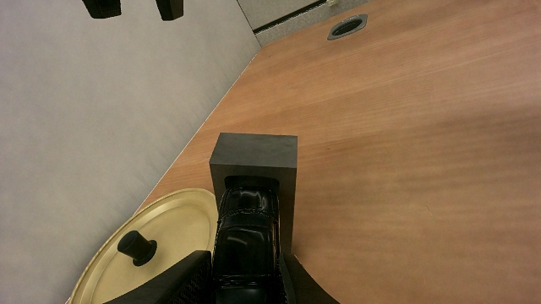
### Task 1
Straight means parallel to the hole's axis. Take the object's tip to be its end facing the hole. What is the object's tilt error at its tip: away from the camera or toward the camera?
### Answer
The tip is off by 5° toward the camera.
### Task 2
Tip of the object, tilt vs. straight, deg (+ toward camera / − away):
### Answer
5°
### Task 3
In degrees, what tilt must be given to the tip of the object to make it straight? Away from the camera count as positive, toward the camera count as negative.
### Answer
+5°
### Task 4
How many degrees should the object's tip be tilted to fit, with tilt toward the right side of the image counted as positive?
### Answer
6°
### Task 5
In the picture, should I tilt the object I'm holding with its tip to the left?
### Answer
No
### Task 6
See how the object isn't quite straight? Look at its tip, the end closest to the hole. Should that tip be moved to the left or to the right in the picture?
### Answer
Right
